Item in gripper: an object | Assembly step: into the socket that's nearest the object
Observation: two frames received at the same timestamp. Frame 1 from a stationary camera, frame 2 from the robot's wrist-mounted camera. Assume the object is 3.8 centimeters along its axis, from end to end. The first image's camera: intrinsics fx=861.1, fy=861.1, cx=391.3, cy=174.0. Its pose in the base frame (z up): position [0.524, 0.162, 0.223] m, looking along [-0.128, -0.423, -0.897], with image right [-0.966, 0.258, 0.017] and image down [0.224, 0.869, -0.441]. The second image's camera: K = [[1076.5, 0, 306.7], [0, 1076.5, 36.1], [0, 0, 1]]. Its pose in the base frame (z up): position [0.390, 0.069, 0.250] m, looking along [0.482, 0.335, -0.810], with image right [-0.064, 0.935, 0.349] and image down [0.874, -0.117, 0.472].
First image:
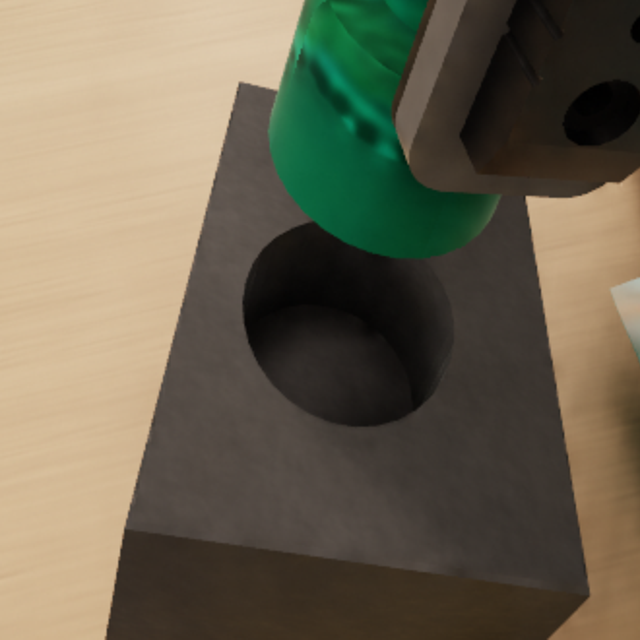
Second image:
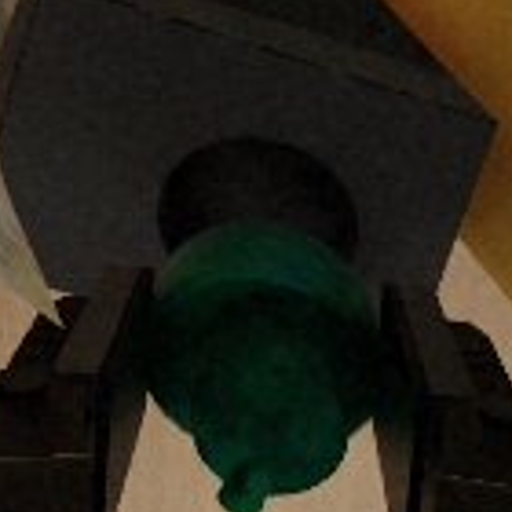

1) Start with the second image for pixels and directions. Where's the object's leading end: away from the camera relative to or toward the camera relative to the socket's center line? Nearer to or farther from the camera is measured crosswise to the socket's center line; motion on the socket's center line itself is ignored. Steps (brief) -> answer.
The second image: leading end at (266, 312), socket at (259, 222)
The first image: leading end at (387, 152), socket at (352, 312)
Let g be the gap along the axis, d the offset away from the second image's camera, and s the offset to the right in the second image
s ≈ 0.7 mm
In the second image it looks 14.0 mm out along the axis: 0.31 g + 0.95 d - 0.01 s = 14.0
In the first image it looks 19.3 mm out along the axis: 0.67 g - 0.41 d - 0.62 s = 19.3
Solving: g = 32.1 mm, d = 4.3 mm
Answer: away
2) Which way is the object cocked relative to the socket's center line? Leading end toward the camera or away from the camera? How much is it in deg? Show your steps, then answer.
If it were straight, the object would be seen about 23° from end-on
It's seen about 23° from end-on
Its rear end leans 23 - 23 = 0°
Answer: 0°
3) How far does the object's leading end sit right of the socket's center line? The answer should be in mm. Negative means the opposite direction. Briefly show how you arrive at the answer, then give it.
Leading end at (266, 312), socket at (259, 222)
Gap along the axis ≈ 32.1 mm
Pushed straight in, it lands at (263, 243)
Its miss has a component of 3.9 px right
Scale that way ≈ 5.36 px/mm
Offset = 3.9 / 5.36 = 0.7 mm
Answer: +0.7
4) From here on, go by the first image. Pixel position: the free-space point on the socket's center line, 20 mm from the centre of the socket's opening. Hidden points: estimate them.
(389, 217)
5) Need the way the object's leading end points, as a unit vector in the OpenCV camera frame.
[-0.27, 0.73, 0.62]
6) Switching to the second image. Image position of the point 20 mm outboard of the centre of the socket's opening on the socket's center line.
(260, 260)
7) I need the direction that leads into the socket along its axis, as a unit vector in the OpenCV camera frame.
[-0.05, -0.15, 0.99]
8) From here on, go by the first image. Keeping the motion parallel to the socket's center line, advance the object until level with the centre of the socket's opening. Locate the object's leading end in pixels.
(327, 318)
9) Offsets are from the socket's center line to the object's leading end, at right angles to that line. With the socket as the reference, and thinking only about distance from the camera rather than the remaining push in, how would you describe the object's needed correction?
Further from the camera
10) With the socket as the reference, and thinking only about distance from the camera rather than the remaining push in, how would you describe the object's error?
Closer to the camera than the target
